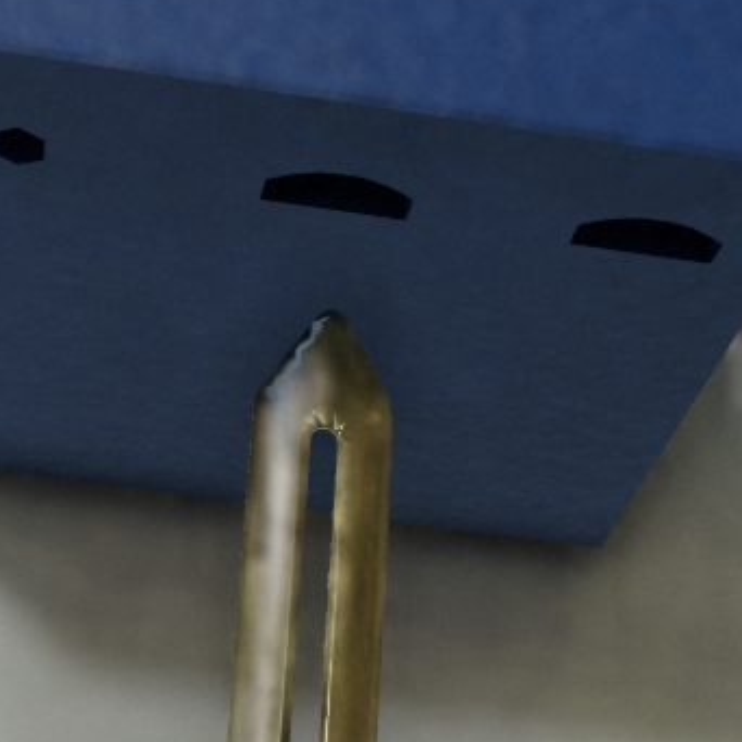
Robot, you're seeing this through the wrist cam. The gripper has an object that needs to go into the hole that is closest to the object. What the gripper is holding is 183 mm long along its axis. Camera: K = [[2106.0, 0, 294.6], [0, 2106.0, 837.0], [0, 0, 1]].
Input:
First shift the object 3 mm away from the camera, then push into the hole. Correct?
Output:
Not yet. That move goes the wrong way. Move the object 3 mm toward the camera. Then guide it straight in.
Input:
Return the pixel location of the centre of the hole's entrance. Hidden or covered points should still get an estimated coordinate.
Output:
(338,192)
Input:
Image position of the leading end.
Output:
(333,312)
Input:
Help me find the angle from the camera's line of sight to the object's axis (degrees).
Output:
58
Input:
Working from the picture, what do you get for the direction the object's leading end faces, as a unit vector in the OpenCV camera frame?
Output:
[0.07, -0.95, 0.31]
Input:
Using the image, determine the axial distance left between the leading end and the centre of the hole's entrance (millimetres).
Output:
8
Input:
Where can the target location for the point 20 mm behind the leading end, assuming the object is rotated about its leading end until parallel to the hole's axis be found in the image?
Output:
(312,573)
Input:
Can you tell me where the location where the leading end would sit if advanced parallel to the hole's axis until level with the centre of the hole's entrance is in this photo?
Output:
(340,216)
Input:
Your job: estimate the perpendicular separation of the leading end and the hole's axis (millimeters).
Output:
3
